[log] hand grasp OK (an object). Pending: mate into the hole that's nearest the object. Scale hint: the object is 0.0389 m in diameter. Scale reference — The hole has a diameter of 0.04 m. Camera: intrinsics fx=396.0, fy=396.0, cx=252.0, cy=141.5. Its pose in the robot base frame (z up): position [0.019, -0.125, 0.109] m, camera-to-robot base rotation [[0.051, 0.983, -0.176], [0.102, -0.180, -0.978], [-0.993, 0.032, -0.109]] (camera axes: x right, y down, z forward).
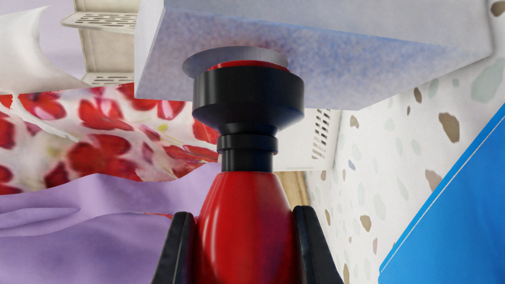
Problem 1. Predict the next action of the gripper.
Tilt the object's tail end 4° right, pivoting on its leading end. Shift the object 5 mm left and 8 mm to the far side. Then guide it straight in.
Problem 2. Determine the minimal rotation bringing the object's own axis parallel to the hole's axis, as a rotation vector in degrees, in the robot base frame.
[0, 4, 0]
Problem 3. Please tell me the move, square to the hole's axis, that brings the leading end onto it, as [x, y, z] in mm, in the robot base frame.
[0.0, -8.8, 4.0]
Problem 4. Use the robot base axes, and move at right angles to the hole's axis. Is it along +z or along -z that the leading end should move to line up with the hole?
+z
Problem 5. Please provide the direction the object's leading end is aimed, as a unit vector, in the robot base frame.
[-1.00, 0.00, -0.07]
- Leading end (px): (249, 75)
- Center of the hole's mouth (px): (235, 67)
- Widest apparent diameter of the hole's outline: 107 px
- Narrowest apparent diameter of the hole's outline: 39 px
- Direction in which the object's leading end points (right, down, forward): [0.02, -0.98, 0.18]
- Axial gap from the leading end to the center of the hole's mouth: 6 mm
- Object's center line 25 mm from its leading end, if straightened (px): (252, 145)
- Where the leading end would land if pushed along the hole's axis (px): (248, 58)
